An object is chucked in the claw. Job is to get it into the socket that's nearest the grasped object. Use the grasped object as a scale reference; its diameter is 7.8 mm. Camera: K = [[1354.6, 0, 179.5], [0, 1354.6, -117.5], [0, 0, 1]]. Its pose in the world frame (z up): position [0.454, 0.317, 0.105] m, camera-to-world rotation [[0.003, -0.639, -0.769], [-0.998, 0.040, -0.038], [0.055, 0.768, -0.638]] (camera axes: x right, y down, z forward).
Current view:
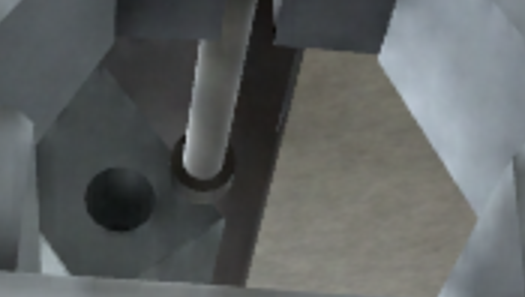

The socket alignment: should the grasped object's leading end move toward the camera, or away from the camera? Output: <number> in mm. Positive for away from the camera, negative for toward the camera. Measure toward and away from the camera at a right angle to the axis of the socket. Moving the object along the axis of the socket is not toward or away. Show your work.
Leading end at (201, 173), socket at (120, 198)
Gap along the axis ≈ 3.4 mm
Pushed straight in, it lands at (198, 186)
Its miss has a component of 23.2 px away from the camera
Scale that way ≈ 7.35 px/mm
Offset = 23.2 / 7.35 = 3.2 mm
=> -3.2
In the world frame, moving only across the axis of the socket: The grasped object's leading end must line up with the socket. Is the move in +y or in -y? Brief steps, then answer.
Move right ≈ -9.5 mm, along [-0.07, -0.98, 0.17]
Move away from the camera ≈ -3.2 mm, along [-0.01, -0.17, -0.99]
y: -9.5 × -0.98 + -3.2 × -0.17 = 9.9 mm
=> +y
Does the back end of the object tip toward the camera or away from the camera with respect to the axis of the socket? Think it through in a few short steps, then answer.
If it were straight, the object would be seen about 28° from end-on
It's seen about 21° from end-on
Its back end leans 28 - 21 = 7° toward the camera, so its leading end points away from the camera
=> toward
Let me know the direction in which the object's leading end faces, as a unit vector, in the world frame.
[-0.99, 0.04, -0.12]
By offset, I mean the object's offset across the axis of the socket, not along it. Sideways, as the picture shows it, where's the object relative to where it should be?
Too far right
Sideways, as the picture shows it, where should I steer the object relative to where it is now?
Further left
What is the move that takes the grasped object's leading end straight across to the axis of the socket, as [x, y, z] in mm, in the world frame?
[0.7, 9.8, 1.5]
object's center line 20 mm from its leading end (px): (212, 107)
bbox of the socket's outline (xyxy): [84, 166, 155, 232]
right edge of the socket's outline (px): (155, 203)
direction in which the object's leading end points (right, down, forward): [-0.05, 0.54, 0.84]
